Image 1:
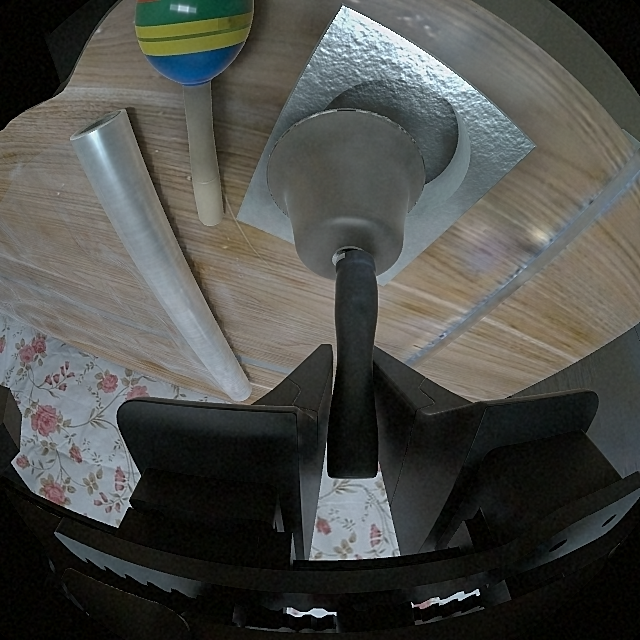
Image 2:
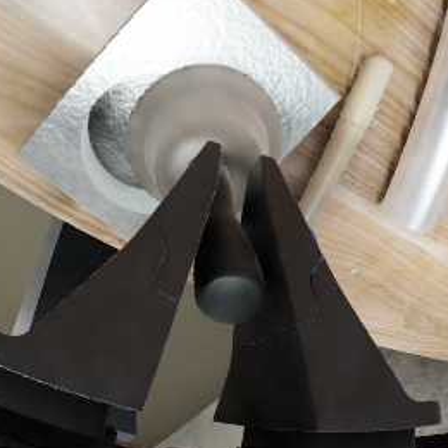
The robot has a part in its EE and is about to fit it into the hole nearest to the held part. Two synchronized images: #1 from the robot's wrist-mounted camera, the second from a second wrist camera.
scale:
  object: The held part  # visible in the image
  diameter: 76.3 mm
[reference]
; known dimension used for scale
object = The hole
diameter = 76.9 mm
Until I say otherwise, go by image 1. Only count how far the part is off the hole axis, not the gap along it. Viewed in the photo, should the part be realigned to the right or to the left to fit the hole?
Right
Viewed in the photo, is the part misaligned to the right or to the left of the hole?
Left
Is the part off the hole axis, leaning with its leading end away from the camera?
No
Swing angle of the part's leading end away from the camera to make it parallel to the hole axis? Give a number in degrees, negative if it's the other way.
6
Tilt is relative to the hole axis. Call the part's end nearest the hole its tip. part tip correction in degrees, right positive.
6
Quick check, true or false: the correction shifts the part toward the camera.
True
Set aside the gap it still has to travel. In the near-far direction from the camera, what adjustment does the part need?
Move it nearer the camera.
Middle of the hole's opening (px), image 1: (391, 155)
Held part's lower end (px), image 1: (346, 179)
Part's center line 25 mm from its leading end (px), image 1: (348, 213)
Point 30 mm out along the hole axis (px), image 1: (394, 185)
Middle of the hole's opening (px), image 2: (156, 148)
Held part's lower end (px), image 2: (205, 142)
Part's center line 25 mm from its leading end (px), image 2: (207, 156)
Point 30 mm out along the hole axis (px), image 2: (157, 174)
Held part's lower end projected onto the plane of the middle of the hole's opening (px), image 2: (202, 136)
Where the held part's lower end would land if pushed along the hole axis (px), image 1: (347, 171)
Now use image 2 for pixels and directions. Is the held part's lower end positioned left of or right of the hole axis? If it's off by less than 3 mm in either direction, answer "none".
Right
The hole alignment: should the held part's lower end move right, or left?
Left
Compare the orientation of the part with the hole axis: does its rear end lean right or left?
Left
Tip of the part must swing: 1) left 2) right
1
